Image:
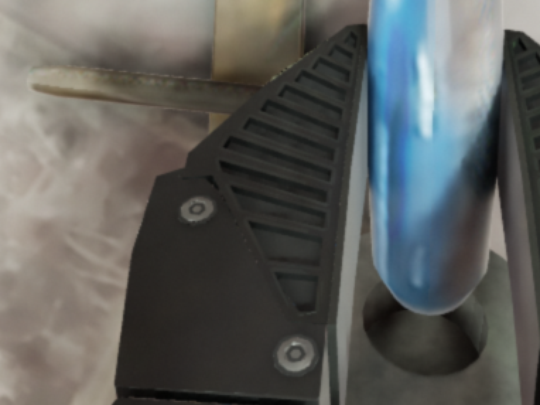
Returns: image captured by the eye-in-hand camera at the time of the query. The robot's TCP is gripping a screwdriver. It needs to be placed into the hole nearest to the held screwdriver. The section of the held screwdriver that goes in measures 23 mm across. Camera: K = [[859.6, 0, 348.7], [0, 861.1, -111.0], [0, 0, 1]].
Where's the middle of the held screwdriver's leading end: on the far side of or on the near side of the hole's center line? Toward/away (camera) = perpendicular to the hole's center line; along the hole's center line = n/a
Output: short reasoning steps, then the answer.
Leading end at (428, 288), hole at (425, 319)
Gap along the axis ≈ 5.1 mm
Pushed straight in, it lands at (426, 307)
Its miss has a component of 12.7 px to the far side
Scale that way ≈ 4.0 px/mm
Offset = 12.7 / 4.0 = 3.2 mm
Answer: Far side
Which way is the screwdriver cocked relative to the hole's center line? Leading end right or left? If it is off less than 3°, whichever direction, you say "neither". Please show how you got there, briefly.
Leading end at (428, 288)
50 mm back along its center line: (436, 77)
If it were straight, that would be at (455, 79)
The difference has a component of 18.9 px left
At about 5.57 px/mm, that's 18.9 / 5.57 = 3.4 mm
Its tail end leans asin(3.4 / 50) = 4° that way, so its leading end points right
Answer: Right
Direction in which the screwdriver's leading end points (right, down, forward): [0.01, 0.93, 0.36]
